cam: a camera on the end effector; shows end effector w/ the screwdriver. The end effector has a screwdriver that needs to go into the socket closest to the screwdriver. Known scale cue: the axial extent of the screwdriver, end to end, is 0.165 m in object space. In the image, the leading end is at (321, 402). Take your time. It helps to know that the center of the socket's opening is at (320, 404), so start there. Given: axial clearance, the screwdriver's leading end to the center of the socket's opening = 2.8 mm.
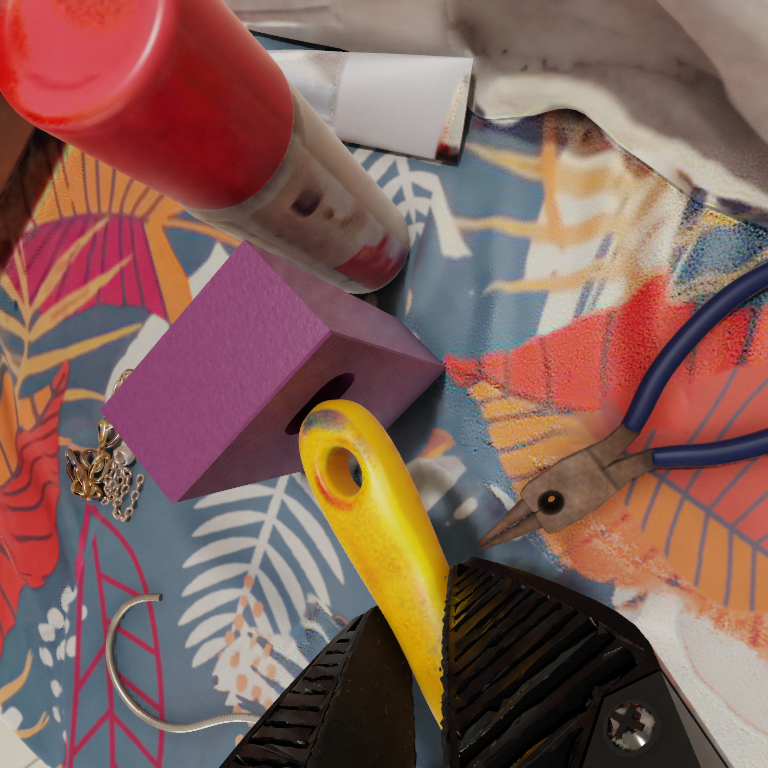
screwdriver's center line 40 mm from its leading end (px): (409, 578)
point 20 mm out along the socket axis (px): (378, 468)
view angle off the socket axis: 74 degrees
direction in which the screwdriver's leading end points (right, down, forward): [-0.46, -0.85, 0.26]
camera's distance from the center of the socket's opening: 13.6 cm
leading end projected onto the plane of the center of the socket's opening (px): (312, 393)
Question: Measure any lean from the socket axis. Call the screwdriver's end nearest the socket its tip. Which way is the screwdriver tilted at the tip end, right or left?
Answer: Right
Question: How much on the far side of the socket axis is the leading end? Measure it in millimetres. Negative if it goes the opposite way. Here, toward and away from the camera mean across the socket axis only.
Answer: -10.2
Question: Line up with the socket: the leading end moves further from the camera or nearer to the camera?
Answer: further
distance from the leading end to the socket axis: 10.2 mm
